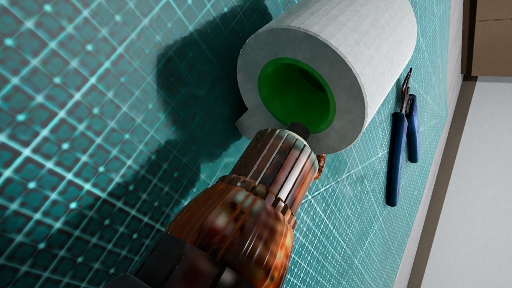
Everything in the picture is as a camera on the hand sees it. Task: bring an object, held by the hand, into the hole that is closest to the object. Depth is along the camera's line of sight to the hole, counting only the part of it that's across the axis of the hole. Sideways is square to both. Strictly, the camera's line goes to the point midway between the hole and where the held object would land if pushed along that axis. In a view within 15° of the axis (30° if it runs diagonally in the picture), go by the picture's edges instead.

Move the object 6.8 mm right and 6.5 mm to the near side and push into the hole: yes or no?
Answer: No. That move goes the wrong way. Swing the object's rear end 8° left and 5° to the near side, pivoting on its leading end. Move the object 6.8 mm left and 6.5 mm to the near side. Then guide it straight in.
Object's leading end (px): (299, 129)
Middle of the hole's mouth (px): (294, 98)
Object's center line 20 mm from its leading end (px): (266, 185)
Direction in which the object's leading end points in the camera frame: [0.49, -0.73, 0.48]
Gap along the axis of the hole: 1.2 mm
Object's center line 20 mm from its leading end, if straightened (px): (260, 176)
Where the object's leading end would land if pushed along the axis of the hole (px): (301, 127)
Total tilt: 9°
